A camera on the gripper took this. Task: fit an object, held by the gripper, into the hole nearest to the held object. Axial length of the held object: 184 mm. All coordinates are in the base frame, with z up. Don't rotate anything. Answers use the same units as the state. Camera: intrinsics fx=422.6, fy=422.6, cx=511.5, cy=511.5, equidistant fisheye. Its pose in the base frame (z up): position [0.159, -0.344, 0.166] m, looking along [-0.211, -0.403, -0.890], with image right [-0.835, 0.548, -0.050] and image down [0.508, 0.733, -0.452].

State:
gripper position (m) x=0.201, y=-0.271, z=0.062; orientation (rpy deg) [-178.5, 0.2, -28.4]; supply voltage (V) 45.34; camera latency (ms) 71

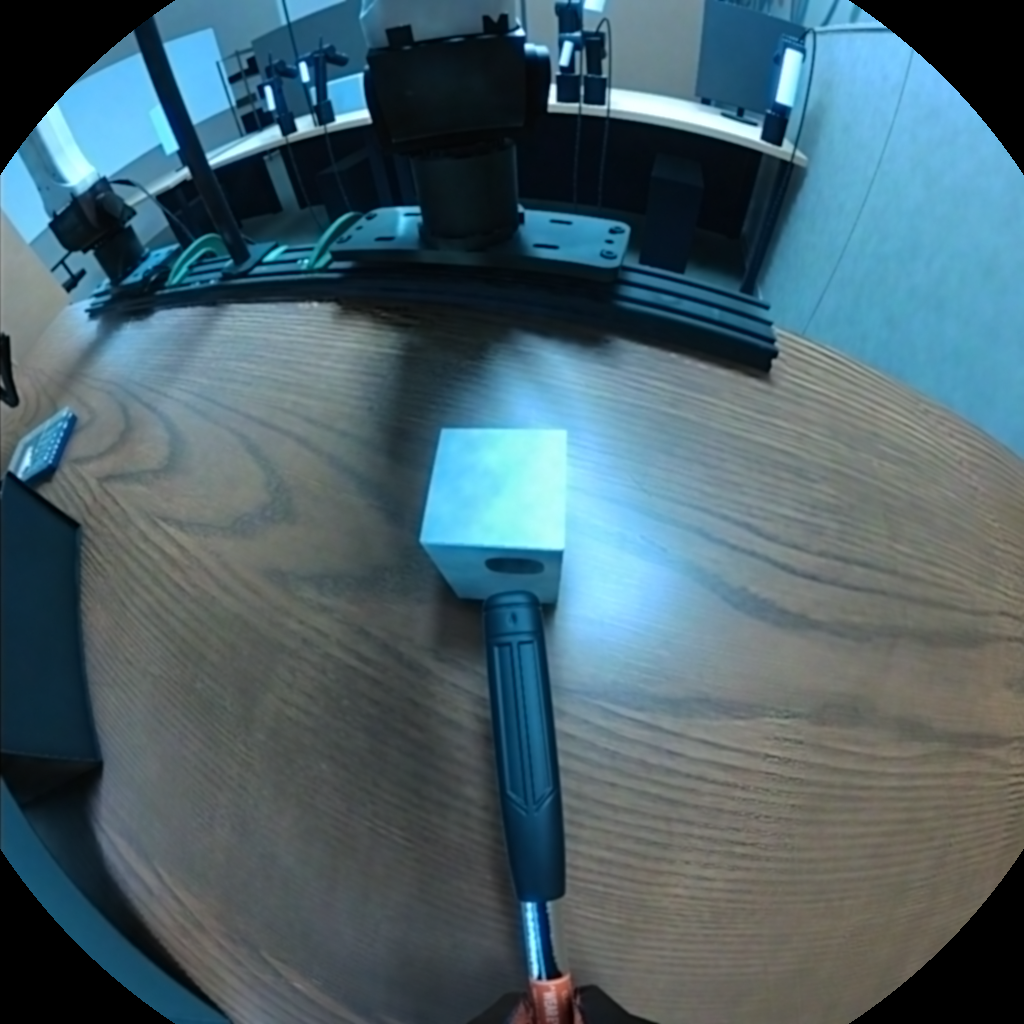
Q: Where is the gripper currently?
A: x=0.201, y=-0.271, z=0.062
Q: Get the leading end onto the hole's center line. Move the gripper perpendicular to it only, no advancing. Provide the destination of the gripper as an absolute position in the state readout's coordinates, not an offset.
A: x=0.201, y=-0.271, z=0.051
